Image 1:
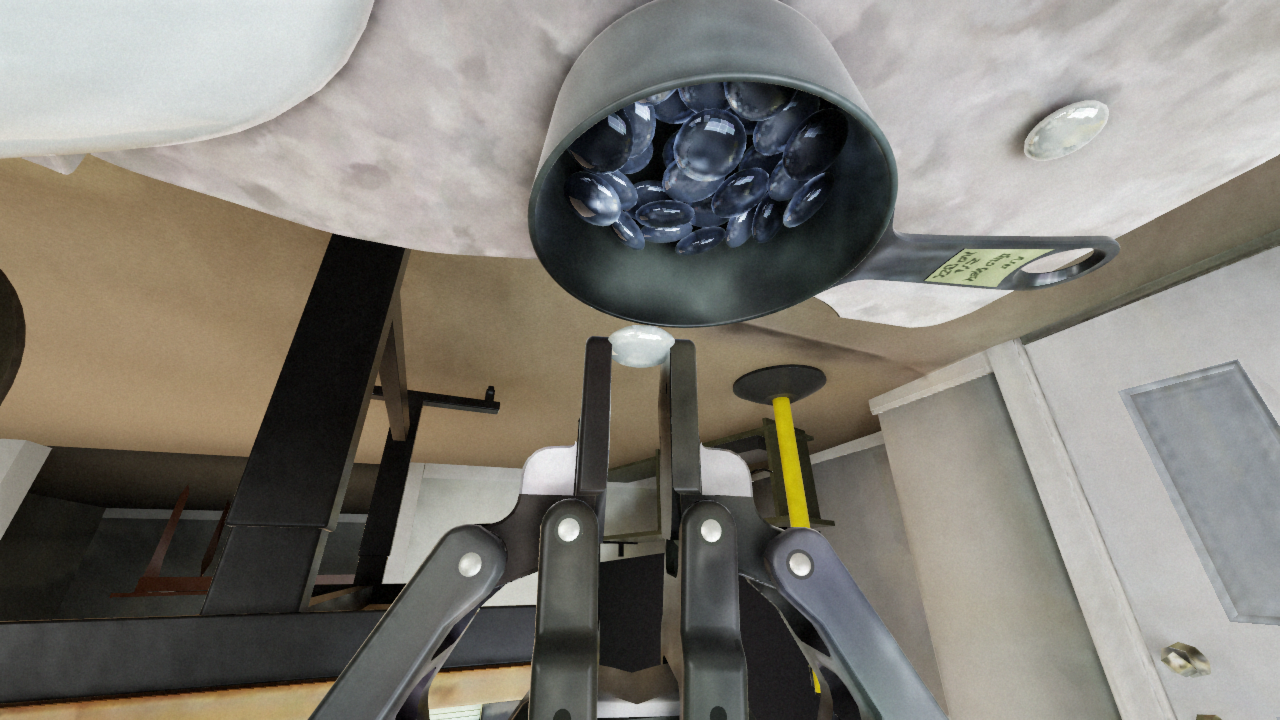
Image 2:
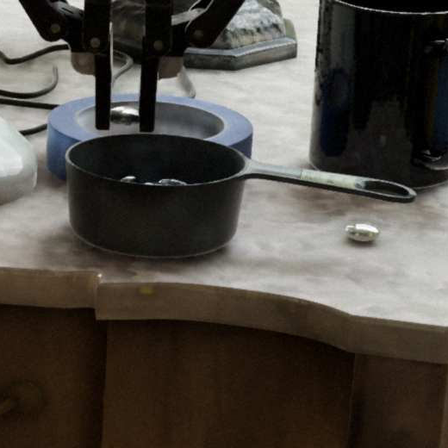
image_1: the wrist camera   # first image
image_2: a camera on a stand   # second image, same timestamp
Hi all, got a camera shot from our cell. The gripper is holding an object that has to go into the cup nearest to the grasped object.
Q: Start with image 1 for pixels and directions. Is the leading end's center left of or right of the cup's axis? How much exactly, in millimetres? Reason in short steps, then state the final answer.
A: Leading end at (640,333), cup at (704,243)
Gap along the axis ≈ 19.8 mm
Pushed straight in, it lands at (639,270)
Its miss has a component of 66.0 px left
Scale that way ≈ 3.81 px/mm
Offset = 66.0 / 3.81 = 17.3 mm
So: left, 17.3 mm
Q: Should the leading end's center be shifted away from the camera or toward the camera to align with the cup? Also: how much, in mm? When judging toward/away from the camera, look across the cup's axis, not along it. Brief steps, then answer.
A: Image 1: leading end at (640,333), cup at (704,243)
Image 2: leading end at (125,123), cup at (157,158)
Let g be the gap along the axis, d the offset away from image 1's camera, and s the offset to the right in image 1
s ≈ -17.3 mm
In image 1 it looks 19.9 mm out along the axis: 0.77 g + 0.63 d + 0.06 s = 19.9
In image 2 it looks 15.6 mm out along the axis: 0.96 g - 0.29 d + 0.05 s = 15.6
Solving: g = 19.9 mm, d = 9.0 mm
So: toward, 9.0 mm
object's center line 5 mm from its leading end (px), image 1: (640,351)
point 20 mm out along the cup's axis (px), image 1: (711,311)
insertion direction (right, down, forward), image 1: [-0.01, -0.90, 0.43]
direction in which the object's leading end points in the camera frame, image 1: [0.00, -0.90, 0.43]
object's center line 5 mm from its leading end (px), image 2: (126,113)
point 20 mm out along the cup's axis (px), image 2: (159,118)
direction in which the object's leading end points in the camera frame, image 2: [-0.07, 0.95, 0.32]
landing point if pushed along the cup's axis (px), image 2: (123,164)
